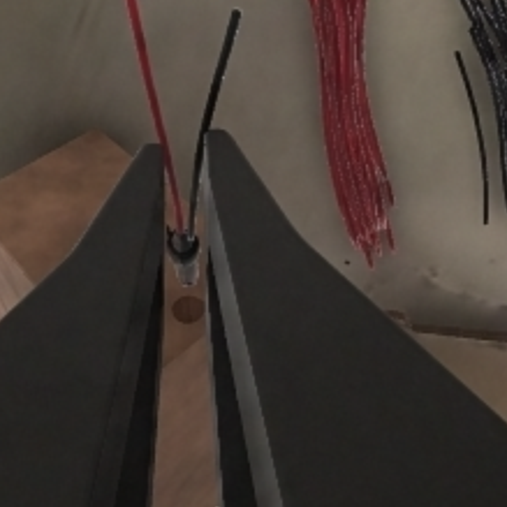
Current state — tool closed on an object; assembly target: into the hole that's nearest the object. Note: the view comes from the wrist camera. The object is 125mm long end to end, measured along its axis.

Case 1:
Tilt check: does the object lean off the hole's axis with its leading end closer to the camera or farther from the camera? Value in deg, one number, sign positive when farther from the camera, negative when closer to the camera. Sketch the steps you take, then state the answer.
If it were straight, the object would be seen about 42° from end-on
It's seen about 22° from end-on
Its tail end leans 42 - 22 = 20° closer to the camera, so its leading end points farther from the camera
Answer: 20
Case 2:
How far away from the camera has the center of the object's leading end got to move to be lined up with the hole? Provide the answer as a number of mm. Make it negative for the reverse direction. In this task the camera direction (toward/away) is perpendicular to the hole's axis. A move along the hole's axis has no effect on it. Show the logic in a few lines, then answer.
Leading end at (188, 278), hole at (190, 309)
Gap along the axis ≈ 18.7 mm
Pushed straight in, it lands at (193, 349)
Its miss has a component of 40.8 px closer to the camera
Scale that way ≈ 4.52 px/mm
Offset = 40.8 / 4.52 = 9.0 mm
Answer: 9.0
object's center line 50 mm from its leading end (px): (168, 125)
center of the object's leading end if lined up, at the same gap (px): (184, 239)
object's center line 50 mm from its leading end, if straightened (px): (169, 40)
